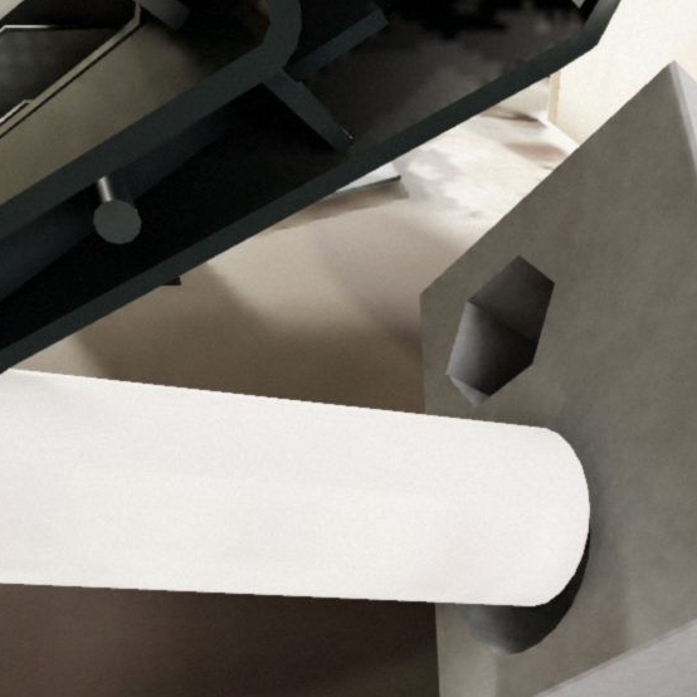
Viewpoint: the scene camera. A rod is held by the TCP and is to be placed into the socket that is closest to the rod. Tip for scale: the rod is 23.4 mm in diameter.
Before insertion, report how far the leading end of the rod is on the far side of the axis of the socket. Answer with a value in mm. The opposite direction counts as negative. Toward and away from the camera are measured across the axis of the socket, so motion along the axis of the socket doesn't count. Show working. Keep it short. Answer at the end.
Leading end at (537, 517), socket at (520, 561)
Gap along the axis ≈ 3.0 mm
Pushed straight in, it lands at (553, 524)
Its miss has a component of 16.5 px nearer to the camera
Scale that way ≈ 4.62 px/mm
Offset = 16.5 / 4.62 = 3.6 mm
So: -3.6

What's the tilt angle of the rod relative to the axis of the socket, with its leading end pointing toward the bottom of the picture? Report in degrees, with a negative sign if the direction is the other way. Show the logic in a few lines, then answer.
Leading end at (537, 517)
50 mm back along its center line: (125, 485)
If it were straight, that would be at (161, 359)
The difference has a component of 131.8 px toward the bottom of the picture
At about 10.22 px/mm, that's 131.8 / 10.22 = 12.9 mm
Its tail end leans asin(12.9 / 50) = 15° that way, so its leading end points toward the top of the picture
So: -15

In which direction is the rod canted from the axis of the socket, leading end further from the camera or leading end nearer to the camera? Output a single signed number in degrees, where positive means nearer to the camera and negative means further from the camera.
2

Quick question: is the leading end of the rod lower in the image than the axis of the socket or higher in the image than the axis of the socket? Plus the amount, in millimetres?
6.3 mm higher

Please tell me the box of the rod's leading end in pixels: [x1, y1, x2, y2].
[489, 429, 592, 606]

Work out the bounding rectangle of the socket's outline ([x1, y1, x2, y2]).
[459, 471, 590, 655]

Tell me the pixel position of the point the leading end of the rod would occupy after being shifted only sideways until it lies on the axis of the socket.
(504, 555)
